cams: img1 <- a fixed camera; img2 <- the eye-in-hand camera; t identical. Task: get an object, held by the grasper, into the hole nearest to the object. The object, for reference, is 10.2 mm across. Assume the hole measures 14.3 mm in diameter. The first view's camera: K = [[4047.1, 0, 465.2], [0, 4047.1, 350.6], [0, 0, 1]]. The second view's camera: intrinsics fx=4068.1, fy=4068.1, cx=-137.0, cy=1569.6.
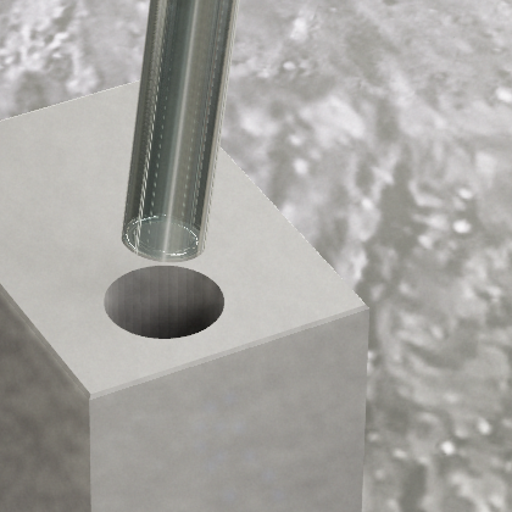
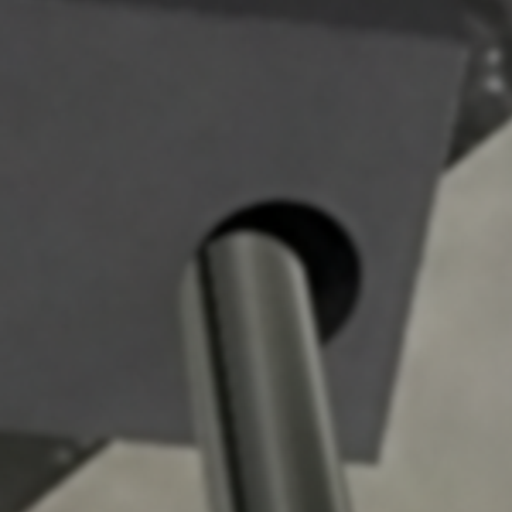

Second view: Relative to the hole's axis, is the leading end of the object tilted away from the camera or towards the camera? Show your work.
If it were straight, the object would be seen about 27° from end-on
It's seen about 19° from end-on
Its back end leans 27 - 19 = 8° towards the camera, so its leading end points away from the camera
So: Away

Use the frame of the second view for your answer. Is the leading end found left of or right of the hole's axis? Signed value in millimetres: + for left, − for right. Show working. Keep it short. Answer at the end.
Leading end at (242, 296), hole at (274, 282)
Gap along the axis ≈ 6.4 mm
Pushed straight in, it lands at (237, 259)
Its miss has a component of 33.3 px left
Scale that way ≈ 12.34 px/mm
Offset = 33.3 / 12.34 = 2.7 mm
So: 2.7

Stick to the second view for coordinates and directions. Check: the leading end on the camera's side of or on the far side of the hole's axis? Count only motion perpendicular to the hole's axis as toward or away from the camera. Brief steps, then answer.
The second view: leading end at (242, 296), hole at (274, 282)
The first view: leading end at (163, 239), hole at (164, 301)
Let g be the gap along the axis, d the offset away from the second view's camera, and s the offset to the right in the second view
s ≈ -2.7 mm
In the second view it looks 0.6 mm out along the axis: 0.46 g + 0.89 d + 0.01 s = 0.6
In the first view it looks 7.4 mm out along the axis: 0.79 g - 0.43 d - 0.43 s = 7.4
Solving: g = 6.5 mm, d = -2.6 mm
So: Camera's side

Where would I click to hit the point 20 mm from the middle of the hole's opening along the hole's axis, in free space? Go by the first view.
(164, 164)

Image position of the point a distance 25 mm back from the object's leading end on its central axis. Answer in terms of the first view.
(187, 55)

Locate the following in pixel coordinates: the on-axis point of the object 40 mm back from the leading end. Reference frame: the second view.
(273, 481)

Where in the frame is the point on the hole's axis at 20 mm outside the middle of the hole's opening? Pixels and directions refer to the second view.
(292, 402)

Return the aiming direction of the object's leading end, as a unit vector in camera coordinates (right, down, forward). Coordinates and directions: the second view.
[0.02, -0.59, 0.81]

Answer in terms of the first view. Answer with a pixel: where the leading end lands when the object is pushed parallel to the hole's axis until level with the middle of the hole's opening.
(163, 282)

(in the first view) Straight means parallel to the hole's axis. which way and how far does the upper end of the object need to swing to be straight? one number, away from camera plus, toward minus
-5°

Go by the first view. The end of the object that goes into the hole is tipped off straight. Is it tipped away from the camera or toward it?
toward

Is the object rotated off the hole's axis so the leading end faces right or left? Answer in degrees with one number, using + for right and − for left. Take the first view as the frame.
-6

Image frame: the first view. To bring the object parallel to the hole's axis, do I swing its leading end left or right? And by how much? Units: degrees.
Right, 6°
